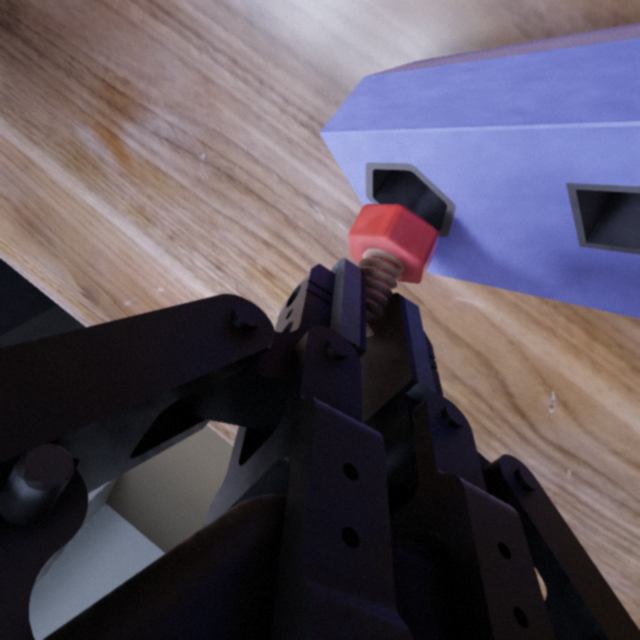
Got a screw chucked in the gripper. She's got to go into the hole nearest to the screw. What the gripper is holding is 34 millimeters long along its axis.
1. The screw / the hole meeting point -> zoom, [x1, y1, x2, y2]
[310, 110, 540, 340]
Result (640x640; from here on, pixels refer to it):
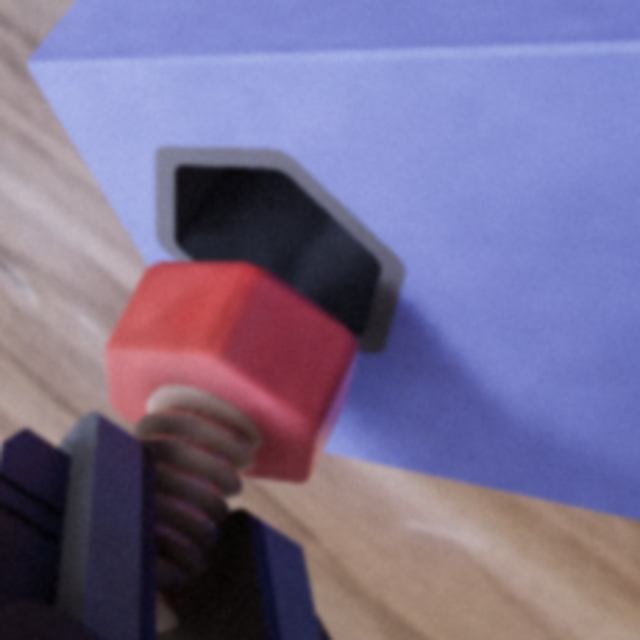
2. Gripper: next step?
Swing the screw's back end 7.7° left, pivoting on its leading end. Shift the screw 2.6 mm left. Then slide it straight in.
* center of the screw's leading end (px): [254, 321]
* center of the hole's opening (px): [271, 253]
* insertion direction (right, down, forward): [0.56, -0.79, 0.25]
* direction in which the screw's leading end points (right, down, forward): [0.44, -0.86, 0.26]
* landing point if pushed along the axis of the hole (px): [293, 266]
